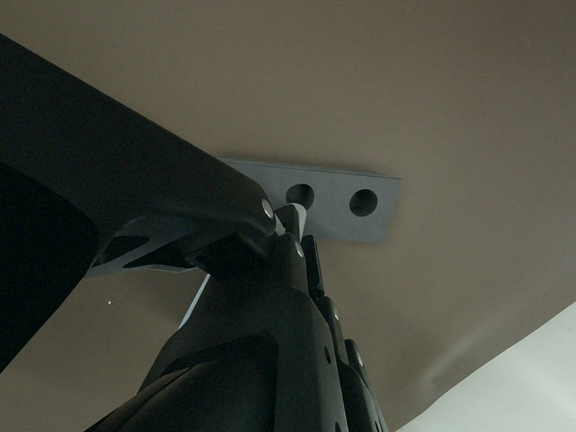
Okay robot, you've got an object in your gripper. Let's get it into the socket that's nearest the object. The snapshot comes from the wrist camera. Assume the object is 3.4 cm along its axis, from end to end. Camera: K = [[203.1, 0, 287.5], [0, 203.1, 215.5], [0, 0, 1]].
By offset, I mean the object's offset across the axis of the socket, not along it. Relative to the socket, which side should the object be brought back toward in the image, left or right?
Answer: Right
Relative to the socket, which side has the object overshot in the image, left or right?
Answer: Left
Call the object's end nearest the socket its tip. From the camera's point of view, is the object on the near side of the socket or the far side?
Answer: The far side.
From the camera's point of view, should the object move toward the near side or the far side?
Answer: Toward the near side.
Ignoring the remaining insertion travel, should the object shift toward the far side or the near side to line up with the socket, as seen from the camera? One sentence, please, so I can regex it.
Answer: It should shift toward the near side.
